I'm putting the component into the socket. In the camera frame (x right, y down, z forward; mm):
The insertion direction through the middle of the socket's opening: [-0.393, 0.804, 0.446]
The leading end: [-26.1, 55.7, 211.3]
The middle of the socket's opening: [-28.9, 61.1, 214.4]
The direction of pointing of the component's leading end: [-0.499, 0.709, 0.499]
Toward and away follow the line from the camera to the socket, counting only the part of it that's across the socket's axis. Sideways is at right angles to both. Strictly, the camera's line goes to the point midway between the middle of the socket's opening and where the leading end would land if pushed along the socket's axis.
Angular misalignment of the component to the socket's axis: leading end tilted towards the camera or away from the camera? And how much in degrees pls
4° away
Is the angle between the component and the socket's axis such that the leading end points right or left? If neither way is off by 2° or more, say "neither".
left
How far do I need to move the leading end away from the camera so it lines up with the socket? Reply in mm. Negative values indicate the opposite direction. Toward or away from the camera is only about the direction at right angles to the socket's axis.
0
